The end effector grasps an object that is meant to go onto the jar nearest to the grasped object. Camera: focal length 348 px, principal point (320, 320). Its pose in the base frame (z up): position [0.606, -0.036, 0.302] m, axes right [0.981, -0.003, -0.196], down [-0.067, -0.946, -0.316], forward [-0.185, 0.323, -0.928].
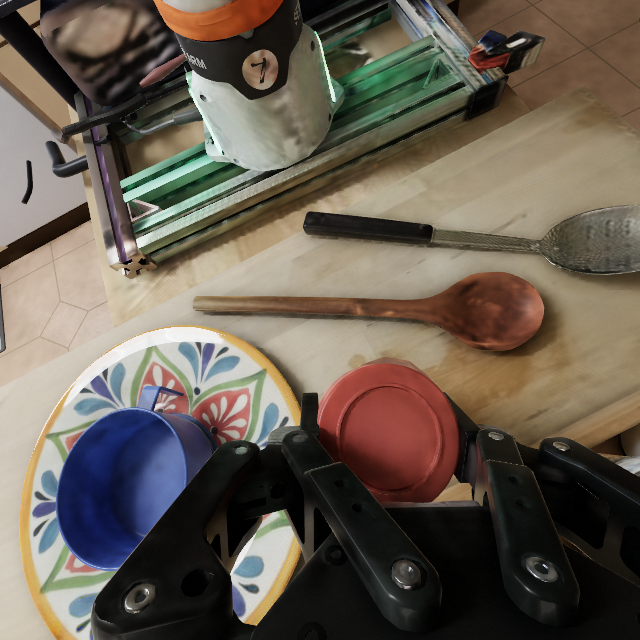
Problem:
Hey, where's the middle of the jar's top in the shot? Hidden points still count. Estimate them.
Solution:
(389, 404)
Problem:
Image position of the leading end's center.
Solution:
(379, 430)
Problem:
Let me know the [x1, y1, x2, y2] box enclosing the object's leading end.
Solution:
[313, 364, 443, 501]
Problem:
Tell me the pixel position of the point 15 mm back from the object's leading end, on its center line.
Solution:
(386, 434)
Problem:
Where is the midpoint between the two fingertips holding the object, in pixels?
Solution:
(371, 408)
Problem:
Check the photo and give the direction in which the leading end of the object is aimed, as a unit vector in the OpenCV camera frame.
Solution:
[-0.03, 0.20, 0.98]
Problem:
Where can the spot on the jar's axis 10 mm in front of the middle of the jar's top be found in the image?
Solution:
(389, 402)
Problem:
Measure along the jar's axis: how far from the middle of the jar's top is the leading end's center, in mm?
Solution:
Hard to tell when looking along the axis: roughly 21 to 41 mm. A side view would help.
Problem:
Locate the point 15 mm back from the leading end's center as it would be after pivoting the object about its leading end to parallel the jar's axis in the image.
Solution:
(377, 429)
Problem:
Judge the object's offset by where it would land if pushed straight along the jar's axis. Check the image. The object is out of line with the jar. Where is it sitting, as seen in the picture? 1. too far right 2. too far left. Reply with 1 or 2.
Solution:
2
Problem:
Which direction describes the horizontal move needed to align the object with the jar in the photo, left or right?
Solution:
Right
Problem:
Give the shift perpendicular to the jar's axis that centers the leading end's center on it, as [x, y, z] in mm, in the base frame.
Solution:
[5.0, 13.5, 0.0]
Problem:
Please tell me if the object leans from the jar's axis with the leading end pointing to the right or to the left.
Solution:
left
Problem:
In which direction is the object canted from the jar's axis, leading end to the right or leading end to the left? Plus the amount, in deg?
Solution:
left, 13°
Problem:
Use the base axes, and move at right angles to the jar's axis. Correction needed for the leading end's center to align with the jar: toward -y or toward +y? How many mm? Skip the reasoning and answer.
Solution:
+y, 14 mm
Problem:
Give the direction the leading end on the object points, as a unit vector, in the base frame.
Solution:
[-0.23, 0.13, -0.97]
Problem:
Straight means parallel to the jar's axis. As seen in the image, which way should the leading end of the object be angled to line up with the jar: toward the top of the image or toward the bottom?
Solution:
bottom
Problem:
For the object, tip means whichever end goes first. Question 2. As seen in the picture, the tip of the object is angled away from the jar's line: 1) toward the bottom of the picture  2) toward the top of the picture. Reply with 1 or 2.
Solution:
2
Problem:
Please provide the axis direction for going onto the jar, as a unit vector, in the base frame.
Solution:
[0.00, 0.00, -1.00]
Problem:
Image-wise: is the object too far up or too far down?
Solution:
Too far down
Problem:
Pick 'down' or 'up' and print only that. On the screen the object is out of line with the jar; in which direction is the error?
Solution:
down
